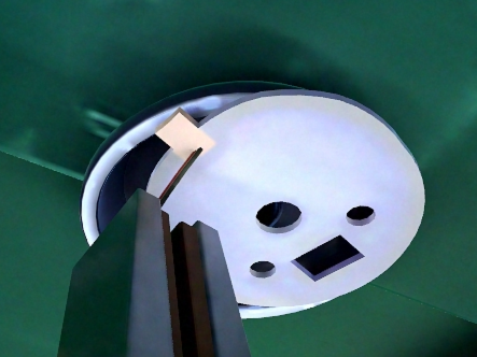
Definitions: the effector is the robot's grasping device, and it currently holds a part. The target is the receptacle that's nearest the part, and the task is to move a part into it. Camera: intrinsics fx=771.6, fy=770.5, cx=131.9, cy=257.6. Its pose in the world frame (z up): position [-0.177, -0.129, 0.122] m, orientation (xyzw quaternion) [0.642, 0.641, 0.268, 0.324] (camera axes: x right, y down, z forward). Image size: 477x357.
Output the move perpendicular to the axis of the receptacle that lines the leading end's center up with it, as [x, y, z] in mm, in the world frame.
[9.0, -5.1, 0.0]
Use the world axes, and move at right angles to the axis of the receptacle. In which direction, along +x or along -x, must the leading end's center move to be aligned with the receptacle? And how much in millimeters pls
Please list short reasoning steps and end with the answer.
Move right ≈ -6.1 mm, along [-0.11, 0.99, 0.00]
Move to the far side ≈ 8.4 mm, along [0.99, 0.11, 0.00]
x: -6.1 × -0.11 + 8.4 × 0.99 = 9.0 mm
Final answer: 9.0 mm +x
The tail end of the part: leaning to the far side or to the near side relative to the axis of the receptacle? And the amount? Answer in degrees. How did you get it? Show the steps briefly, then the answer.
Leading end at [270, 207]
30 mm back along its center line: [278, 332]
If it were straight, that would be at [277, 334]
The difference has a component of 2.0 px to the near side
At about 3.4 px/mm, that's 2.0 / 3.4 = 0.6 mm
Its tail end leans asin(0.6 / 30) = 1° that way, so its leading end points to the far side
Final answer: 1° to the near side
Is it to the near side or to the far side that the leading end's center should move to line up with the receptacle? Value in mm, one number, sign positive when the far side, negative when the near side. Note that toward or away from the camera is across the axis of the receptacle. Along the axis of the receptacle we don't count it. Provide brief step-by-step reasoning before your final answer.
Leading end at [270, 207], receptacle at [239, 224]
Gap along the axis ≈ 3.6 mm
Pushed straight in, it lands at [269, 194]
Its miss has a component of 28.9 px to the near side
Scale that way ≈ 3.44 px/mm
Offset = 28.9 / 3.44 = 8.4 mm
Final answer: 8.4
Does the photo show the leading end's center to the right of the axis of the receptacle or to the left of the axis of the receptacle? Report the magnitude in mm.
6.1 mm right
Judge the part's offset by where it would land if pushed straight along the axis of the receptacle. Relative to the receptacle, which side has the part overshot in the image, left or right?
Right
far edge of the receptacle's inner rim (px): [245, 310]
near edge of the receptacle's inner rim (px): [232, 111]
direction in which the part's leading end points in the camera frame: [0.07, -0.75, 0.66]
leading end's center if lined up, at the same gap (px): [240, 237]
